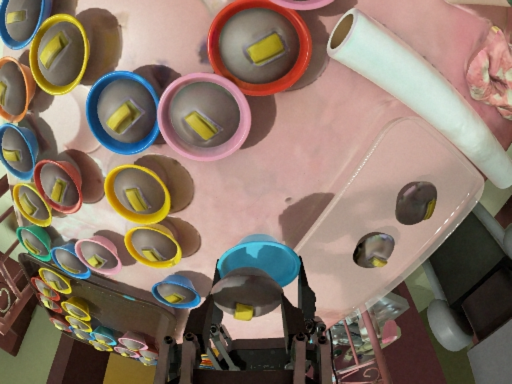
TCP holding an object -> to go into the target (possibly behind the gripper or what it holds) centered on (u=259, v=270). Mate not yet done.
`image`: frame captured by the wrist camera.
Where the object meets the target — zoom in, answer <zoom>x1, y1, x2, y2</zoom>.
<zoom>160, 210, 330, 380</zoom>
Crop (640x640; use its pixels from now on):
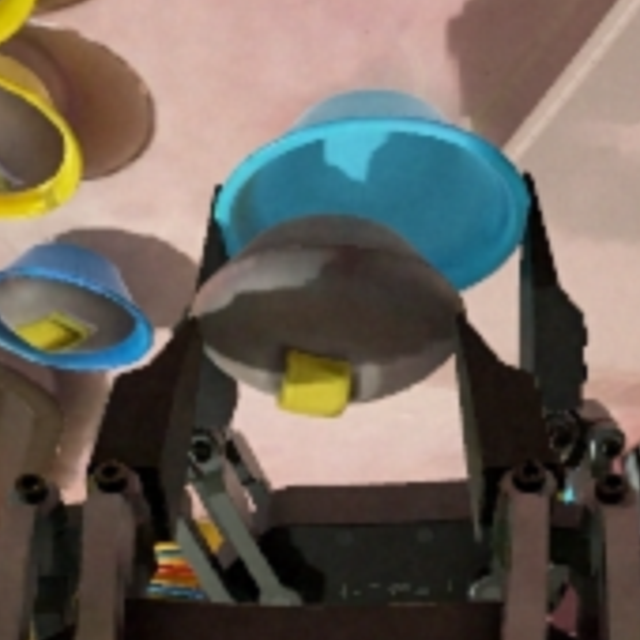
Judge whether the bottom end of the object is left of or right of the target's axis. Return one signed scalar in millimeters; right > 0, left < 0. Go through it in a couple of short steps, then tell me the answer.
Leading end at (331, 264), target at (374, 229)
Gap along the axis ≈ 7.3 mm
Pushed straight in, it lands at (331, 240)
Its miss has a component of 44.2 px left
Scale that way ≈ 4.14 px/mm
Offset = 44.2 / 4.14 = 10.7 mm
Final answer: -10.7
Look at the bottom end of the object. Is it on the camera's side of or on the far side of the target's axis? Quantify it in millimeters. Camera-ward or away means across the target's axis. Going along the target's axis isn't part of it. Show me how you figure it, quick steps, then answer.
Leading end at (331, 264), target at (374, 229)
Gap along the axis ≈ 7.3 mm
Pushed straight in, it lands at (331, 240)
Its miss has a component of 9.7 px away from the camera
Scale that way ≈ 2.42 px/mm
Offset = 9.7 / 2.42 = 4.0 mm
Final answer: far side, 4.0 mm
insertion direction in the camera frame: [-0.03, -0.57, 0.82]
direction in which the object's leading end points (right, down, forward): [-0.01, -0.55, 0.83]
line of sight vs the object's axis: 54 degrees
